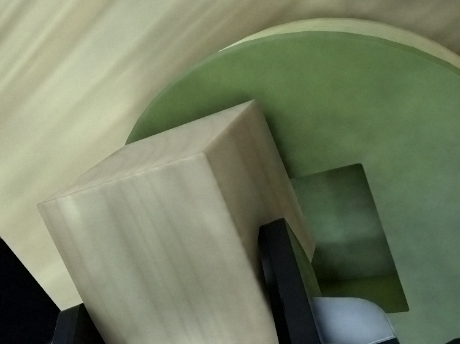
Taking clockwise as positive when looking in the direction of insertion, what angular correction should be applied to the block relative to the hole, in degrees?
2°
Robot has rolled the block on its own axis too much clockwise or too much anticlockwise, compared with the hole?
anticlockwise
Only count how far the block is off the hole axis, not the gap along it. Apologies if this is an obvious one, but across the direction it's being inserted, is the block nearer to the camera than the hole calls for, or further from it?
nearer
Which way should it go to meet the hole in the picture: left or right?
Right
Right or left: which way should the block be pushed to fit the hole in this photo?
It should be pushed to the right.
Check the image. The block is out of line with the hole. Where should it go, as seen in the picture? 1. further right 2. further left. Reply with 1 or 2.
1
